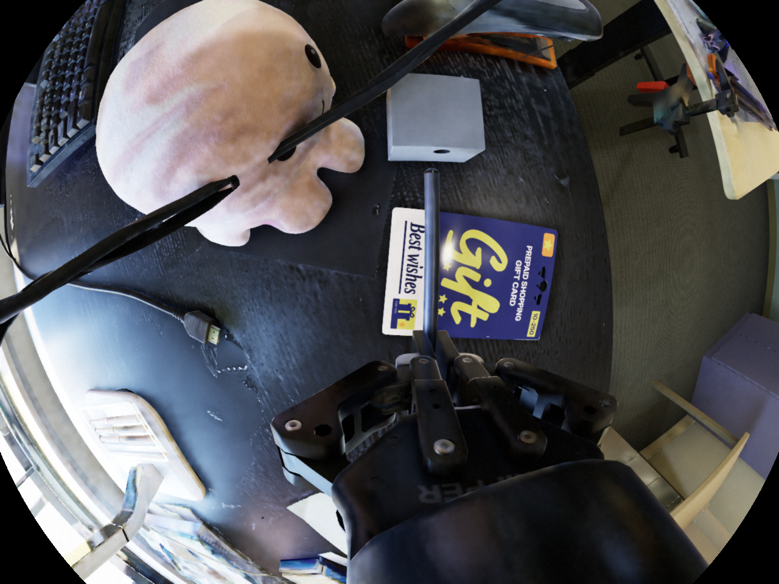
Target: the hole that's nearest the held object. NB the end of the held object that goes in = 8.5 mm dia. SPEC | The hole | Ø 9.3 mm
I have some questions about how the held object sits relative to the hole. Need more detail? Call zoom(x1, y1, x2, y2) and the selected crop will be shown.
zoom(400, 120, 500, 220)
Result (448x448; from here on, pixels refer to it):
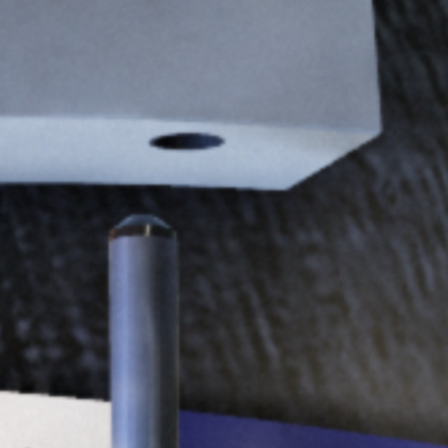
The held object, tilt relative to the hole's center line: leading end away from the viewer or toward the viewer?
Away
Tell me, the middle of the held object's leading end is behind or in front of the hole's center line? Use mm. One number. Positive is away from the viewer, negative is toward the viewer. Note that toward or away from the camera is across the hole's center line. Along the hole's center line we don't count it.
-15.2
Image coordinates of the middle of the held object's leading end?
[142, 215]
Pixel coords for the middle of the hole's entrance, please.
[186, 142]
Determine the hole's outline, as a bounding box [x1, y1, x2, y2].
[153, 134, 220, 149]
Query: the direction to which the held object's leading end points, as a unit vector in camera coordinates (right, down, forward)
[0.00, -0.99, -0.16]
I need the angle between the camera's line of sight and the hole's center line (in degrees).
76
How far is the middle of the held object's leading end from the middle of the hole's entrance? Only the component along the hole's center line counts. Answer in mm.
13.2 mm
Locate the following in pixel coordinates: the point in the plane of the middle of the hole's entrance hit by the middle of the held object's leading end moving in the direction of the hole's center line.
[138, 115]
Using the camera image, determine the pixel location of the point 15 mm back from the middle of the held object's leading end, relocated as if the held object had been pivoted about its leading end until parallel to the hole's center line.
[146, 332]
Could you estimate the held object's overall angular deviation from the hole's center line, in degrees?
5
